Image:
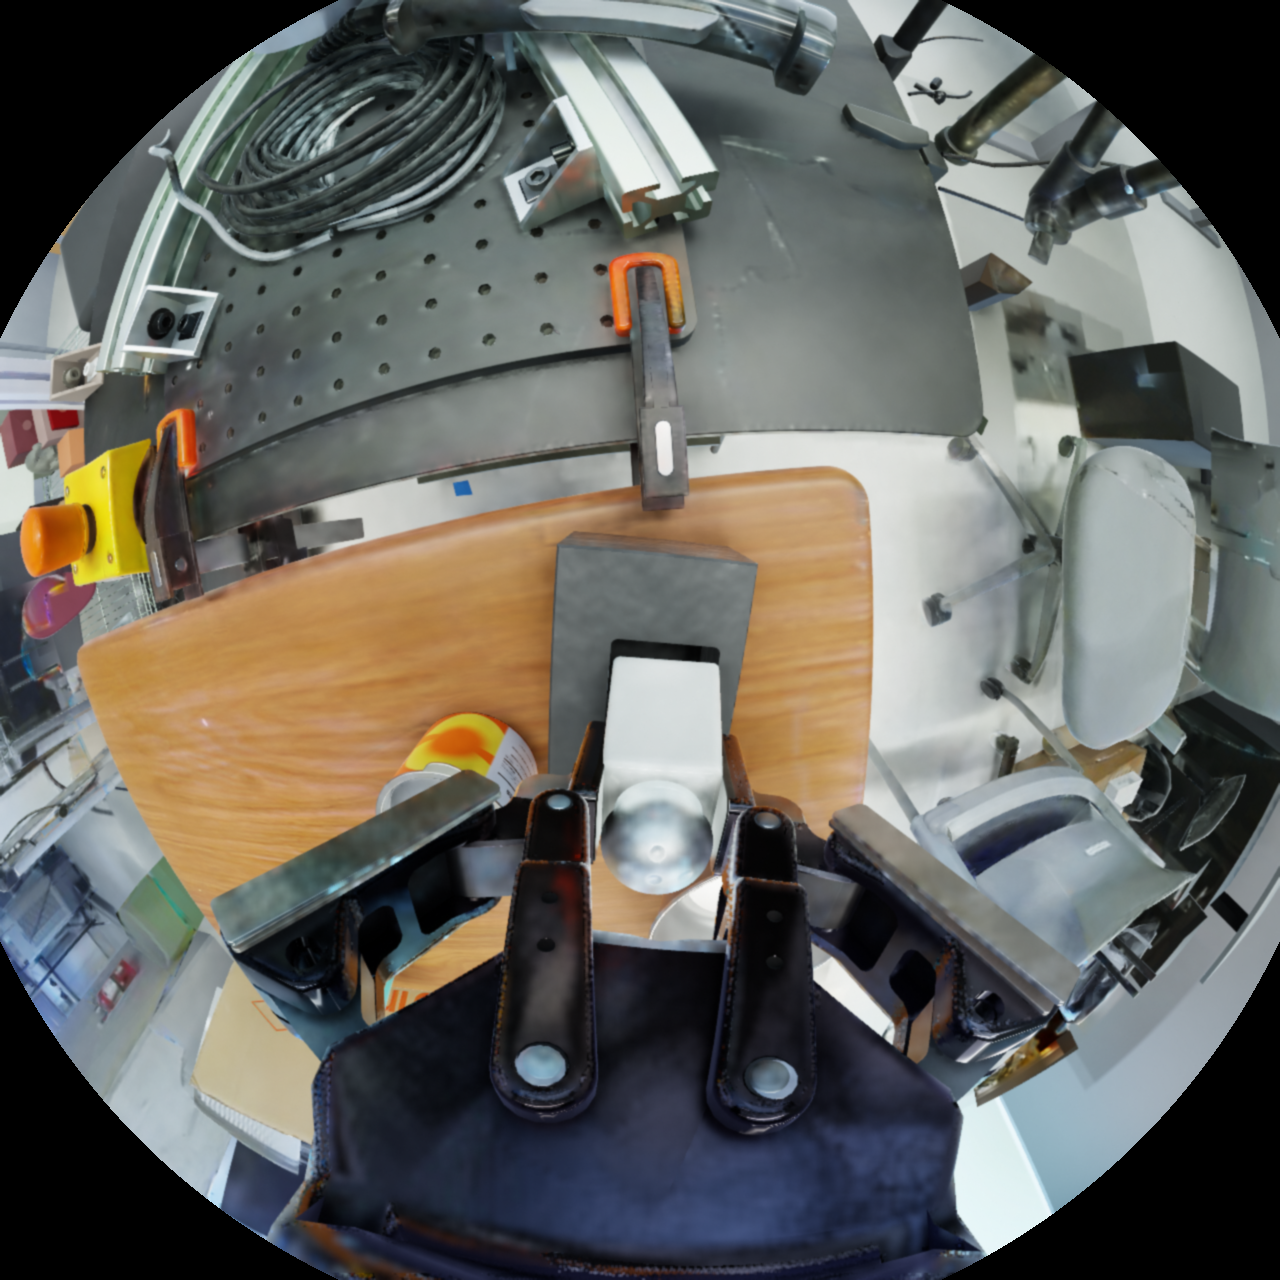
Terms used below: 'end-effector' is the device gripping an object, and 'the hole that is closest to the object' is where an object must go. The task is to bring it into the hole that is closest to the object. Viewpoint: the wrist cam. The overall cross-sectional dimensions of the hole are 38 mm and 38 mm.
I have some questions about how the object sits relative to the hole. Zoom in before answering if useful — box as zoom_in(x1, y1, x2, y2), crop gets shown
zoom_in(420, 560, 860, 1000)
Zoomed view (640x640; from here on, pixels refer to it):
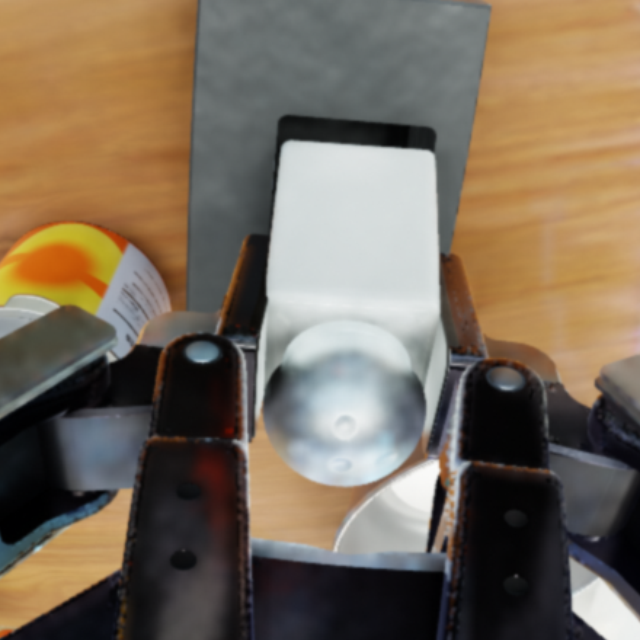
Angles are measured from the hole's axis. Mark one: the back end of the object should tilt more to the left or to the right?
right
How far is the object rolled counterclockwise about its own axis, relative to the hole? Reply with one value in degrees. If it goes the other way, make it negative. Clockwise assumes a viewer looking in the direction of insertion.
3
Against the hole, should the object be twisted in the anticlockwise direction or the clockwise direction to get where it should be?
clockwise
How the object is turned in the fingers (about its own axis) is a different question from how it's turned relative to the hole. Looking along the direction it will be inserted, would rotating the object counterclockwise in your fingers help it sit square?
No
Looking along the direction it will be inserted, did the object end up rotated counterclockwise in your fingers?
Yes
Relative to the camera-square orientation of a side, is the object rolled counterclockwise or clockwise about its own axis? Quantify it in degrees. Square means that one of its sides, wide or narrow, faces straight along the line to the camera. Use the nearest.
Clockwise, 2°
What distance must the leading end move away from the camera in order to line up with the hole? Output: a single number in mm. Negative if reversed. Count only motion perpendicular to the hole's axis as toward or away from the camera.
-2.6
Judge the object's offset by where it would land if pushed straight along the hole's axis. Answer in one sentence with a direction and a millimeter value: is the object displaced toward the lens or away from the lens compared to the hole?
It is displaced 2.6 mm away from the lens.
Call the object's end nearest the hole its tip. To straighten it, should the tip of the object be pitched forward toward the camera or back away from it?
The tip should be pitched back away from the camera.
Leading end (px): x=353, y=211
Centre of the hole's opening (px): x=349, y=194
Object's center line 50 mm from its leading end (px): x=347, y=344
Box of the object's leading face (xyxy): [277, 137, 435, 277]
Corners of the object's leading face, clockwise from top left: x=281, y=137, x=435, y=148, x=418, y=277, x=277, y=266
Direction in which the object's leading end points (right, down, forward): [0.06, -0.36, 0.93]
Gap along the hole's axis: 3.8 mm
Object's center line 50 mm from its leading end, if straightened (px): x=372, y=329
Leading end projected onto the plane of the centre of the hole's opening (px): x=352, y=204
